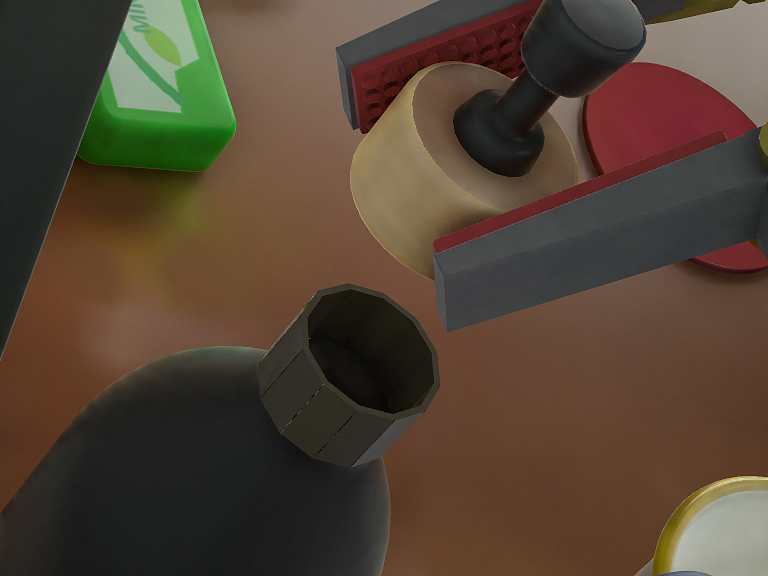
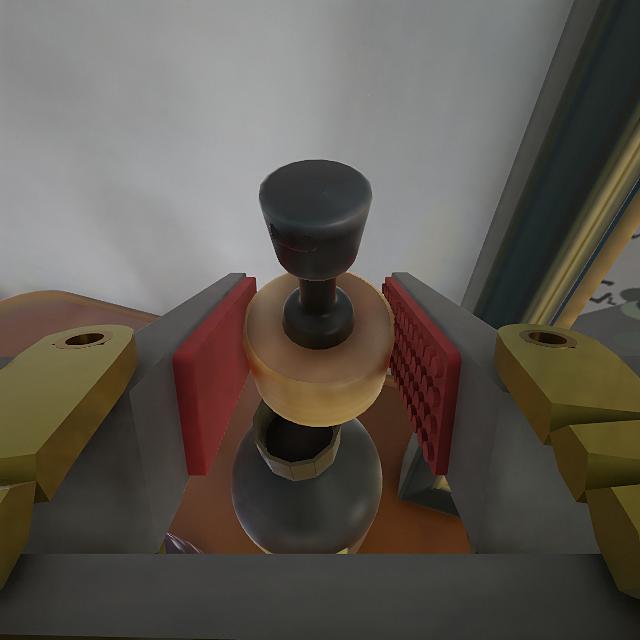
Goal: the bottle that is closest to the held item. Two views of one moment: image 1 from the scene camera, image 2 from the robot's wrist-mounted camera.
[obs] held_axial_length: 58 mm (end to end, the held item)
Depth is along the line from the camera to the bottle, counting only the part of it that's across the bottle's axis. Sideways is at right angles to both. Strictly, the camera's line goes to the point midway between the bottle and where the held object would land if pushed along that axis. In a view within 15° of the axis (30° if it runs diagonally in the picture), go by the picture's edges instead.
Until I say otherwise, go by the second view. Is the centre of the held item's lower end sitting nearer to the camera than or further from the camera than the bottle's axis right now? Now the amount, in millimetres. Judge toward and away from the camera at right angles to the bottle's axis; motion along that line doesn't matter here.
Further, 1.0 mm

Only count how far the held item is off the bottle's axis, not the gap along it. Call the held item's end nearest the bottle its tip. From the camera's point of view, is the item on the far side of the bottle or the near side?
The far side

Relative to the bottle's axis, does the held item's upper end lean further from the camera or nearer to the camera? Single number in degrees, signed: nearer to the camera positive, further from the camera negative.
0

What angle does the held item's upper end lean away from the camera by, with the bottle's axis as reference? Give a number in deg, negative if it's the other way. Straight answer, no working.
0

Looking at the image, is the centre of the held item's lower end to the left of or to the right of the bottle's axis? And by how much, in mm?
Right, 9.5 mm

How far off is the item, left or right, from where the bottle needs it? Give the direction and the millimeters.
9.5 mm right
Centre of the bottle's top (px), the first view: (371, 351)
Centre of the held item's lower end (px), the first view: (434, 209)
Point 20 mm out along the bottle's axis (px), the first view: (422, 295)
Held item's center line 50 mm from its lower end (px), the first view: (577, 40)
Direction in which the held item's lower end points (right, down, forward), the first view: [-0.48, 0.56, 0.67]
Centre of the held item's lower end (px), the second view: (319, 365)
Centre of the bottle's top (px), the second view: (296, 421)
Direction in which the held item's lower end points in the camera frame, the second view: [0.01, 0.61, 0.79]
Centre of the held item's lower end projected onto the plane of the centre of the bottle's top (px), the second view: (322, 414)
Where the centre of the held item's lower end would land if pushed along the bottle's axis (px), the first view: (345, 311)
